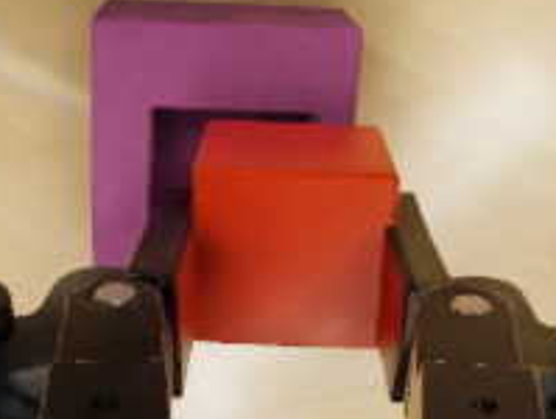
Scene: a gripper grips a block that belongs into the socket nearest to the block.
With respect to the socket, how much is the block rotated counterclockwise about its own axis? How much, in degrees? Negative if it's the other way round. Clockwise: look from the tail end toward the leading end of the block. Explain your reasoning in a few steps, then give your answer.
Across its leading end, its midline runs from [206, 197] to [374, 204]
Matched to the socket, that would run from [206, 196] to [374, 206]
So it's rolled about 1° counterclockwise
Answer: 1
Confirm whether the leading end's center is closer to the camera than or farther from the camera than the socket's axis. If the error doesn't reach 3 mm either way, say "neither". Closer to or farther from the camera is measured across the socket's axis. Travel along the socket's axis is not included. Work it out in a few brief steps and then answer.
Leading end at [290, 201], socket at [231, 189]
Gap along the axis ≈ 6.9 mm
Pushed straight in, it lands at [287, 188]
Its miss has a component of 7.0 px farther from the camera
Scale that way ≈ 4.56 px/mm
Offset = 7.0 / 4.56 = 1.5 mm
Answer: neither
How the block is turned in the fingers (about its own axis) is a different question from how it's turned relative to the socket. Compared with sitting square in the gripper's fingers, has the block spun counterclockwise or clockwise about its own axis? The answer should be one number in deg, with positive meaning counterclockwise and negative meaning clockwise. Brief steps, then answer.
Across its leading end, its midline runs from [206, 197] to [374, 204]
Square in the fingers, that would run from [206, 198] to [374, 204]
So it's rolled about 0°
Answer: 0
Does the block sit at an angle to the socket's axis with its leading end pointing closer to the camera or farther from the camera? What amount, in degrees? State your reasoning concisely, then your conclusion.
If it were straight, the block would be seen about 24° from end-on
It's seen about 23° from end-on
Its tail end leans 24 - 23 = 1° closer to the camera, so its leading end points farther from the camera
Answer: farther, 1 degree
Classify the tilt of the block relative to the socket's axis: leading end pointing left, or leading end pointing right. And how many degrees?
right, 5 degrees
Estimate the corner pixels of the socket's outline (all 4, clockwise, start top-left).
[149, 106], [321, 113], [308, 265], [147, 260]
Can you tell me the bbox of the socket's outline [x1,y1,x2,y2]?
[147, 106, 321, 265]
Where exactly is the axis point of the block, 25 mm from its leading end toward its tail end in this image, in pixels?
[291, 260]
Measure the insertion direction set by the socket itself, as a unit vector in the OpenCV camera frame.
[-0.08, -0.21, 0.97]
